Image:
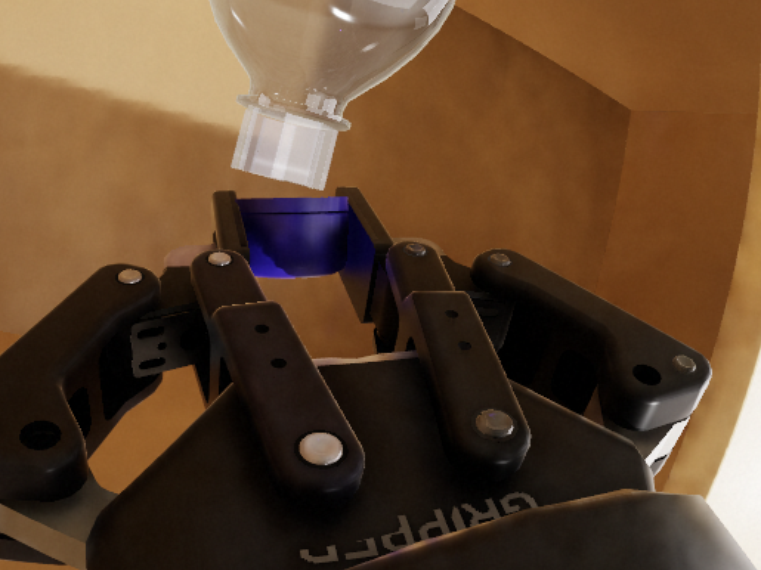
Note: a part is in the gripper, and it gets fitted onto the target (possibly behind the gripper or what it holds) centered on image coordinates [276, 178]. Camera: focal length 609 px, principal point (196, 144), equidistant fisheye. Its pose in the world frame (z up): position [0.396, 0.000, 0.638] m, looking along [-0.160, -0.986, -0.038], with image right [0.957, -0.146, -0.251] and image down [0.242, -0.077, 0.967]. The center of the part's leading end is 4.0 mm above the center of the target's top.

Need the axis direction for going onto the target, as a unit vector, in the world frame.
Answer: [0.00, 0.00, -1.00]
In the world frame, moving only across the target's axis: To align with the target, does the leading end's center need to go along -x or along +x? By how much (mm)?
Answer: -x, 5 mm
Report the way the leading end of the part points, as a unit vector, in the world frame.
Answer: [-0.26, -0.01, -0.96]
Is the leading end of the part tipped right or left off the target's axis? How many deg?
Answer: Left, 15.2°
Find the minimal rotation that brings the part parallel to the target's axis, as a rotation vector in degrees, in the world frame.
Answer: [1, -15, 0]
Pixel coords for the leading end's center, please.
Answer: (290, 198)
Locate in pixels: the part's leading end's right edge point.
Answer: (347, 196)
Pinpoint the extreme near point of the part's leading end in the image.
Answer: (291, 197)
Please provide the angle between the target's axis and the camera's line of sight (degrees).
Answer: 89.1°
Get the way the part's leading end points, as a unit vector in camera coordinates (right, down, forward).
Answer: [-0.01, -1.00, 0.09]
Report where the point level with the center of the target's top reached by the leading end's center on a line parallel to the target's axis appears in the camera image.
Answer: (294, 183)
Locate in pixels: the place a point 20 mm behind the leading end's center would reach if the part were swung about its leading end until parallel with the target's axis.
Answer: (271, 270)
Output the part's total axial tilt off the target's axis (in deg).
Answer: 15.3°
